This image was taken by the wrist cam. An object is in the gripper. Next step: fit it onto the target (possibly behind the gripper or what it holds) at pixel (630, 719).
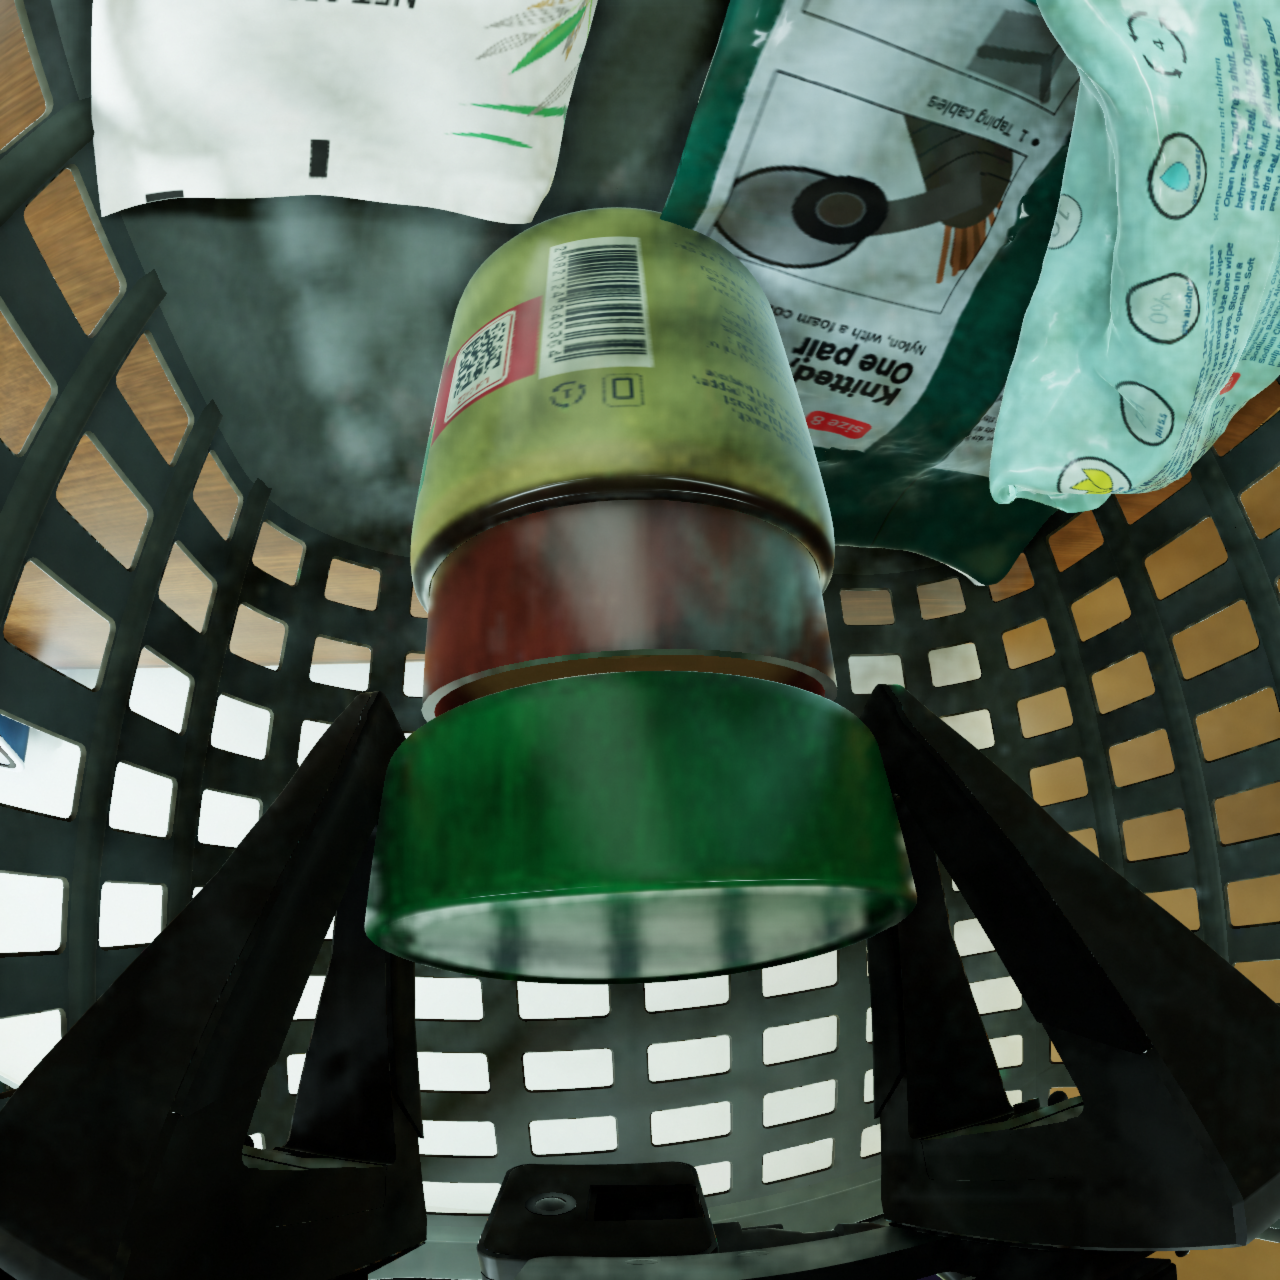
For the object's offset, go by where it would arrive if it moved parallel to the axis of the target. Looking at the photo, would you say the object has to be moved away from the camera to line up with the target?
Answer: Yes

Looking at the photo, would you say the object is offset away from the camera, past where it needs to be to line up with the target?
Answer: No

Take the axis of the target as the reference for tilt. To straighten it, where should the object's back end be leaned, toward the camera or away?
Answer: It should be leaned away from the camera.

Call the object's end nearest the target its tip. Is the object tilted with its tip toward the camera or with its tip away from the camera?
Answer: It's tilted 17° with its tip away from the camera.
